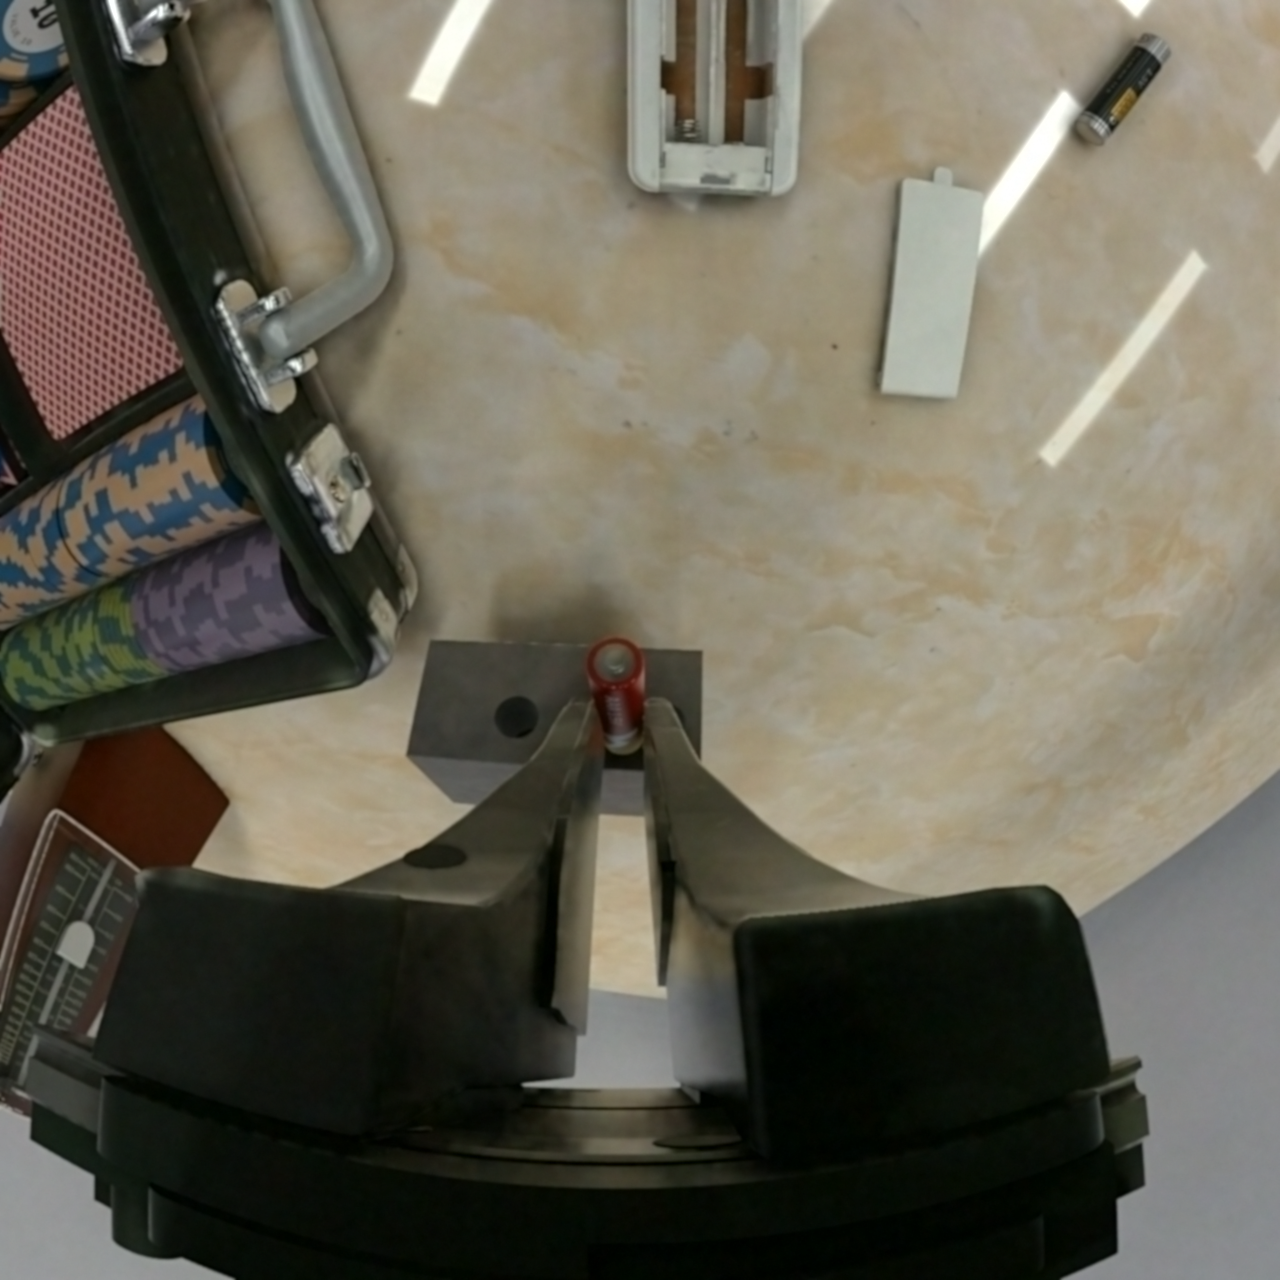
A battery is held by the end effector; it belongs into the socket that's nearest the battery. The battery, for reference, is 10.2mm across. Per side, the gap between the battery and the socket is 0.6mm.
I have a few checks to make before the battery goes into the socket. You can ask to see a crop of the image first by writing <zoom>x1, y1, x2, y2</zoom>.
<zoom>480, 640, 700, 860</zoom>
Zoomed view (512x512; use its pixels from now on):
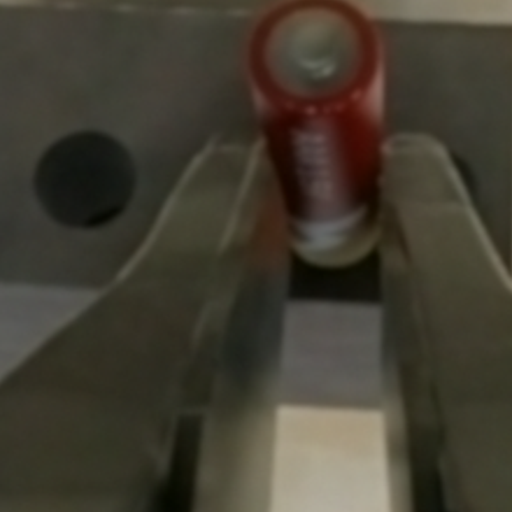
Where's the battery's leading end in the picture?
(333, 219)
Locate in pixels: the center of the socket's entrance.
(426, 196)
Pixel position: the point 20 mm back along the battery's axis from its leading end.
(325, 154)
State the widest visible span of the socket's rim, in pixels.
109
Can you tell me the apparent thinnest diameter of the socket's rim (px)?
100
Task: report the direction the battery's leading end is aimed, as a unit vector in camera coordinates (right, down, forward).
[0.01, 0.43, 0.90]
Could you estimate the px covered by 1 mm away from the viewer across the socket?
8.8
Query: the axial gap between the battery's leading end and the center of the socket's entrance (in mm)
3
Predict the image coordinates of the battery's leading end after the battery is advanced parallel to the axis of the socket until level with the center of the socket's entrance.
(334, 230)
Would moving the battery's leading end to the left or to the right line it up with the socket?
Right
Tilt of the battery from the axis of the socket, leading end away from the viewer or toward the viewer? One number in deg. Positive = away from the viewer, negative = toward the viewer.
3.8
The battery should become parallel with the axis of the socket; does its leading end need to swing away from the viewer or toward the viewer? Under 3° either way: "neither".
Toward
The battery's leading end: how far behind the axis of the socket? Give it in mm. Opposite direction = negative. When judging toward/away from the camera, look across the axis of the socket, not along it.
-3
